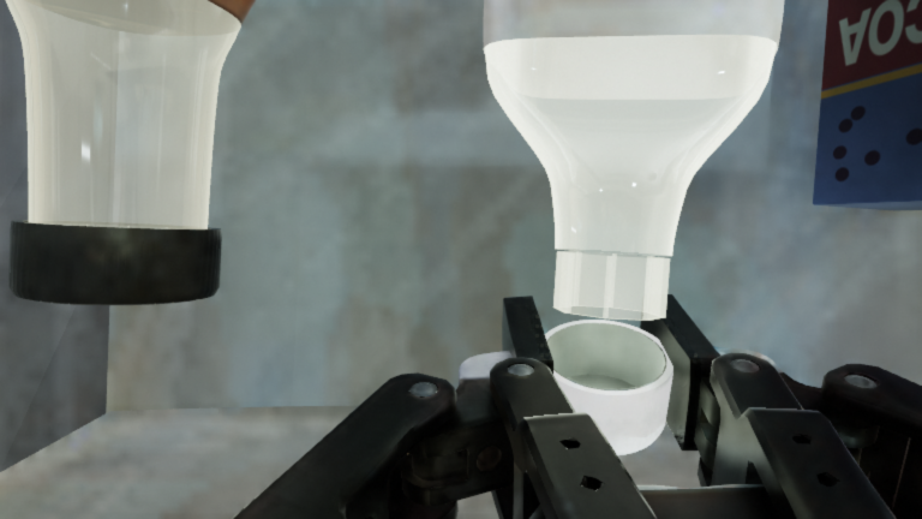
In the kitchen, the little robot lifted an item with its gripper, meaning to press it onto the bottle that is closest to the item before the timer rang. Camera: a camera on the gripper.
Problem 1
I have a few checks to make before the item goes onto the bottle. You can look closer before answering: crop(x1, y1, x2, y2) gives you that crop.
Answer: crop(500, 260, 730, 490)
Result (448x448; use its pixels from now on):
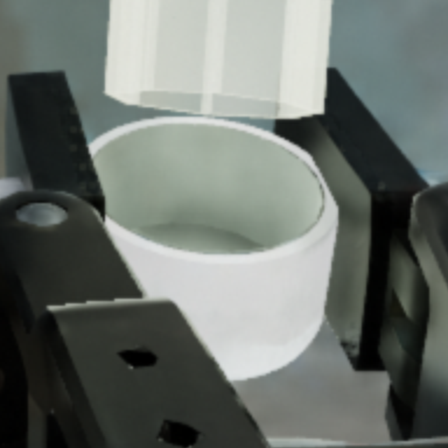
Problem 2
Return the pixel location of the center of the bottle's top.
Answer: (211, 103)
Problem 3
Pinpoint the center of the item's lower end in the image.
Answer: (203, 183)
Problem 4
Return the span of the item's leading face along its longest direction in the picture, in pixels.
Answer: 269 px
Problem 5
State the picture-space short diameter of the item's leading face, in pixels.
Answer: 144 px
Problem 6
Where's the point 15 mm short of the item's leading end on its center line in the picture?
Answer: (193, 287)
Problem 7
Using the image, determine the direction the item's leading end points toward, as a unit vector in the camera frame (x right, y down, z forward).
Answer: [-0.01, -0.90, -0.43]
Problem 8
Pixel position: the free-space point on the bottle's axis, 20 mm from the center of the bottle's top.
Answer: (199, 270)
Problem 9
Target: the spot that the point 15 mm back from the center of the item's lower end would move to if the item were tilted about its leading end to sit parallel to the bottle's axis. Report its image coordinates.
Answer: (194, 311)
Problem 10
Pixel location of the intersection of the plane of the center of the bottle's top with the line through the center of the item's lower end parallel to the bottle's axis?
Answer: (209, 105)
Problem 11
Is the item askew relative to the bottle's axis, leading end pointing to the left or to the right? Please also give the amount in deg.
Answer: right, 1.0°
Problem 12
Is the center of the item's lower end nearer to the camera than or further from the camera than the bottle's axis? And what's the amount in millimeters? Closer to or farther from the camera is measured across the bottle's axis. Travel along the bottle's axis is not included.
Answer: Hard to tell from this view: somewhere between 7 mm nearer and 4 mm further. I'd look again from closer, or from another side.
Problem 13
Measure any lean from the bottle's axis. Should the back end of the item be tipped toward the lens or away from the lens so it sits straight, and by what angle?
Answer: Toward the lens, 23.3°
